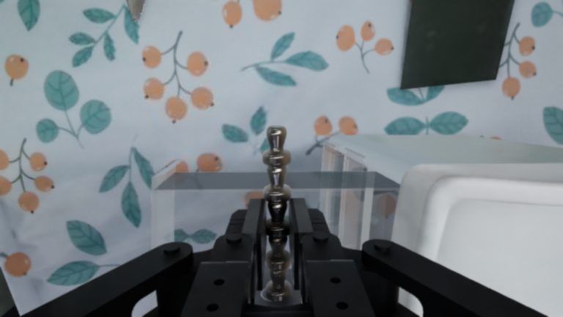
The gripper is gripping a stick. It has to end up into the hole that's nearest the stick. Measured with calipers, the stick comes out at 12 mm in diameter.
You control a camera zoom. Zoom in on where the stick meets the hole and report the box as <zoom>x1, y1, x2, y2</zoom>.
<zoom>210, 167, 360, 317</zoom>
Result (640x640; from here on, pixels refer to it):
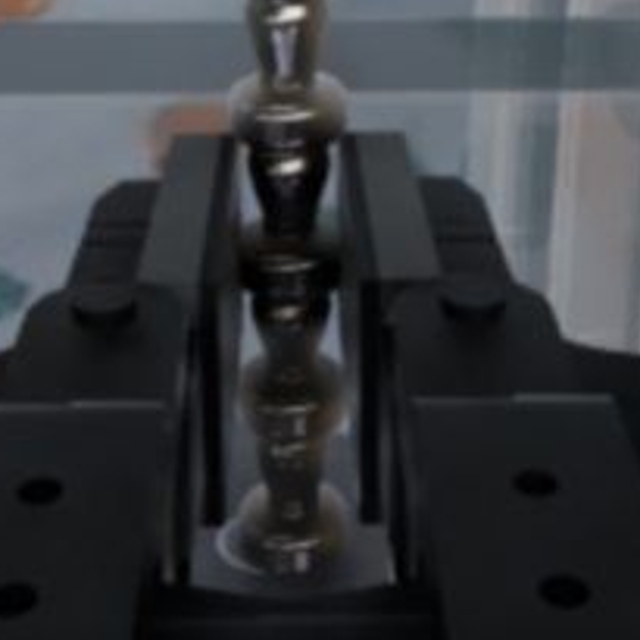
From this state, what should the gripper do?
Tilt the stick's back end 6° away from the viewer, pivoting on its leading end. Move the stick 1.5 mm to the left and 5.2 mm away from the viewer. Then push it straight in.
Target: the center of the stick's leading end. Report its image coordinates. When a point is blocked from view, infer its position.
[293, 549]
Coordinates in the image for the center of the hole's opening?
[279, 539]
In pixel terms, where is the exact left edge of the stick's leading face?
[238, 550]
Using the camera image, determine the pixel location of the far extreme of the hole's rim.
[279, 510]
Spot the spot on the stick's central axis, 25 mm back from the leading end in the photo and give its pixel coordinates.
[291, 338]
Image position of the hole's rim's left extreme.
[222, 540]
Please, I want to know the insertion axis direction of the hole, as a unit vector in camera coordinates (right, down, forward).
[0.01, 0.99, 0.15]
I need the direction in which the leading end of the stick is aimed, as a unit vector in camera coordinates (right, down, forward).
[0.01, 0.97, 0.24]
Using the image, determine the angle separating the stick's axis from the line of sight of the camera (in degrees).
55
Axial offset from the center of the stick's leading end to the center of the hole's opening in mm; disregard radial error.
1.8 mm
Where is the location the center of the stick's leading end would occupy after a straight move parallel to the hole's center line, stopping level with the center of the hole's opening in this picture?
[293, 564]
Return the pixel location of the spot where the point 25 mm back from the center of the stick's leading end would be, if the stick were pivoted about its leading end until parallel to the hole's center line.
[291, 327]
